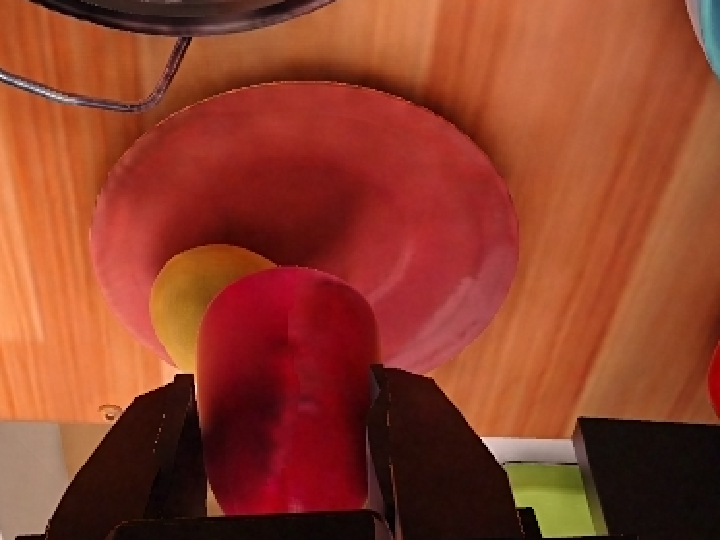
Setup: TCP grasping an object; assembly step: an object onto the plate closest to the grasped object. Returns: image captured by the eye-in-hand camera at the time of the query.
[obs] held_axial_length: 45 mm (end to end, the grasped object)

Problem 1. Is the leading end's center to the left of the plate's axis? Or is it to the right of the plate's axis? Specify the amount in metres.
Left, 0.0022 m
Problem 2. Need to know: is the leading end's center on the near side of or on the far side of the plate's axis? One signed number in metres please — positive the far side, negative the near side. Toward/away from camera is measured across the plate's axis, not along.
-0.0044
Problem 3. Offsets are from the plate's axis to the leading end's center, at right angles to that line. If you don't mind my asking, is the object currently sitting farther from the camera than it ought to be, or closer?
closer
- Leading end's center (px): (293, 337)
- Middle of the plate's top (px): (305, 257)
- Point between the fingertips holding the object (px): (288, 416)
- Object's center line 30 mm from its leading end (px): (294, 461)
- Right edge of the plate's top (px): (490, 260)
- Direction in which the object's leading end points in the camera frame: [-0.03, -0.63, 0.77]
